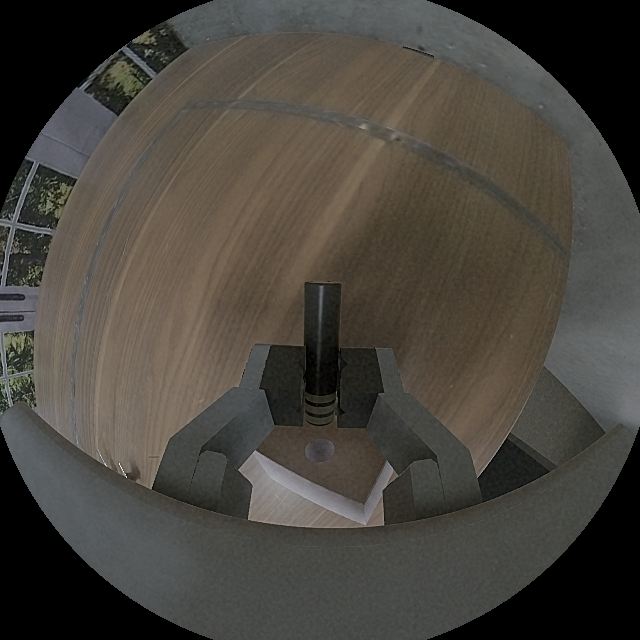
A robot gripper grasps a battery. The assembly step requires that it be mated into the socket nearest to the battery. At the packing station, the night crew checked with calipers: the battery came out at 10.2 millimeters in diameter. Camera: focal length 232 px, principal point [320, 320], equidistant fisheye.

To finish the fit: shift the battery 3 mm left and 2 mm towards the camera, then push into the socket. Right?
No. Tilt the battery's rear end 13° left and 9° towards the camera, pivoting on its leading end. Then make that move, and slide it straight in.
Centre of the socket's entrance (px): [319, 450]
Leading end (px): [319, 419]
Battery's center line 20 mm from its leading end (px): [320, 366]
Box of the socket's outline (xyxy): [305, 438, 334, 462]
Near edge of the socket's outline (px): [323, 461]
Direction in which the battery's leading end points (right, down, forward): [-0.03, 0.97, 0.24]
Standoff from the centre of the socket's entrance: 15 mm
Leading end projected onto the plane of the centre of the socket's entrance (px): [326, 444]
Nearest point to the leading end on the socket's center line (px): [311, 425]
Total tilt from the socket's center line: 16°
